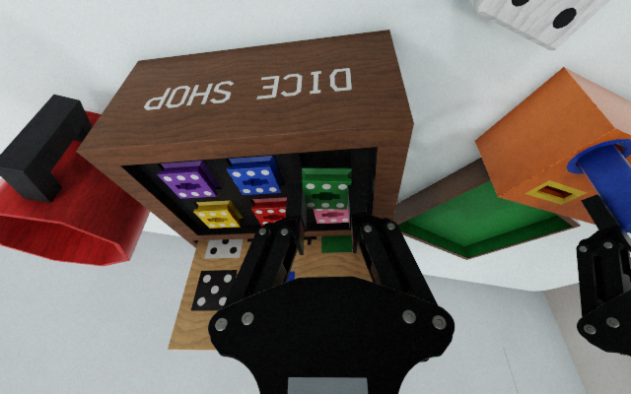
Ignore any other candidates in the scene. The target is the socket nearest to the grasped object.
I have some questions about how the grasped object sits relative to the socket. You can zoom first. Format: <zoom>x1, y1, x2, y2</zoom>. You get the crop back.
<zoom>270, 120, 380, 230</zoom>
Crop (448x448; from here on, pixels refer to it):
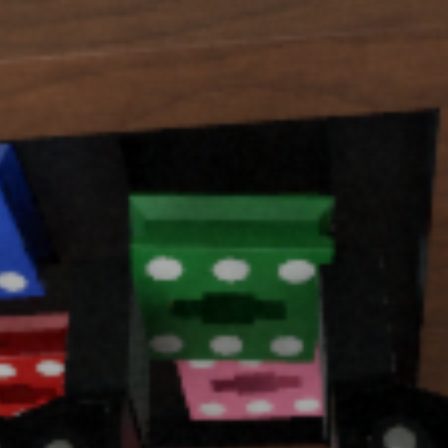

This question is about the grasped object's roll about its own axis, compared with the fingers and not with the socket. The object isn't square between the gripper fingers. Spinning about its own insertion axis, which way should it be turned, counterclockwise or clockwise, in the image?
counterclockwise

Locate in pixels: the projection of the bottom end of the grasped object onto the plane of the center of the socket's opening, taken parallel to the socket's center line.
(228, 195)

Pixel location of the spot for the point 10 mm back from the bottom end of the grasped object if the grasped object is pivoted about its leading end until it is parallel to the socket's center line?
(228, 305)

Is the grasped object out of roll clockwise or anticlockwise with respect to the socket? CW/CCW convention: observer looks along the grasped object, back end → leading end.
Clockwise

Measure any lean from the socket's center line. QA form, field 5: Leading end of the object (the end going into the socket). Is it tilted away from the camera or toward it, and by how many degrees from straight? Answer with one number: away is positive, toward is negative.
3°

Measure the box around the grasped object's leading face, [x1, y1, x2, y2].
[136, 183, 326, 300]

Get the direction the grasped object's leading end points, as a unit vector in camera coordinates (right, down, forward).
[0.02, -0.80, 0.60]

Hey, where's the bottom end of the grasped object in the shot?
(228, 245)

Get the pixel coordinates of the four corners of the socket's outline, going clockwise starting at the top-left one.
(116, 135), (329, 119), (334, 248), (149, 259)

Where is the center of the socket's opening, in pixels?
(231, 195)

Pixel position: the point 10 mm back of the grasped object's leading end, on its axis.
(228, 303)
